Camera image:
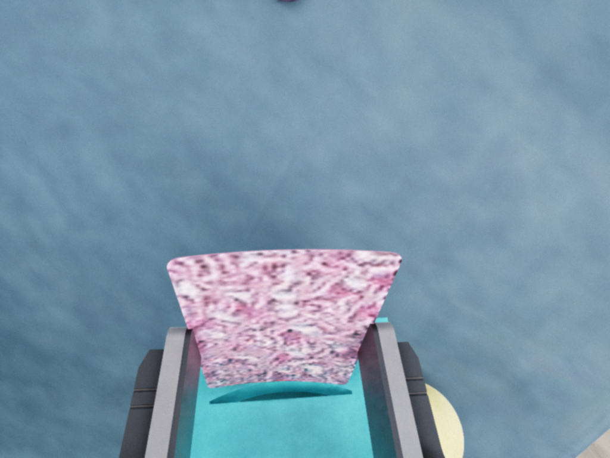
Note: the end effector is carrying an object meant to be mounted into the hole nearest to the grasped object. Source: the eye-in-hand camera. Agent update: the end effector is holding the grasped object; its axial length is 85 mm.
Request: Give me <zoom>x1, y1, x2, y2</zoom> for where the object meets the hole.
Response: <zoom>140, 140, 440, 440</zoom>
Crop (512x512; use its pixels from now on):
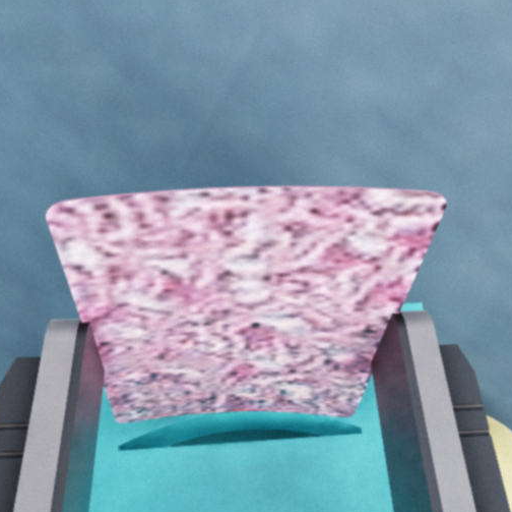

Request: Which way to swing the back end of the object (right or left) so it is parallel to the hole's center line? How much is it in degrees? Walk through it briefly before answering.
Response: Leading end at (236, 416)
50 mm back along its center line: (244, 315)
If it were straight, that would be at (211, 318)
The difference has a component of 32.5 px right
At about 5.74 px/mm, that's 32.5 / 5.74 = 5.7 mm
Its back end leans asin(5.7 / 50) = 7° that way, so its leading end points left
Final answer: 7 degrees left

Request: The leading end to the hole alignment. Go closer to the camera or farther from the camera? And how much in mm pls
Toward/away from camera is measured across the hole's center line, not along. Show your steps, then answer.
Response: Leading end at (236, 416), hole at (240, 426)
Gap along the axis ≈ 9.0 mm
Pushed straight in, it lands at (240, 428)
Its miss has a component of 1.8 px closer to the camera
Scale that way ≈ 4.15 px/mm
Offset = 1.8 / 4.15 = 0.4 mm
Final answer: 0.4 mm farther

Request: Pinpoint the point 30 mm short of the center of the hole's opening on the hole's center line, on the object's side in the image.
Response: (228, 379)

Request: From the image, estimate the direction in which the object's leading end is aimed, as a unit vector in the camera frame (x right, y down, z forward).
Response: [-0.08, 0.67, 0.74]

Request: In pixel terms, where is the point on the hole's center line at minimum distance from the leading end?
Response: (236, 414)
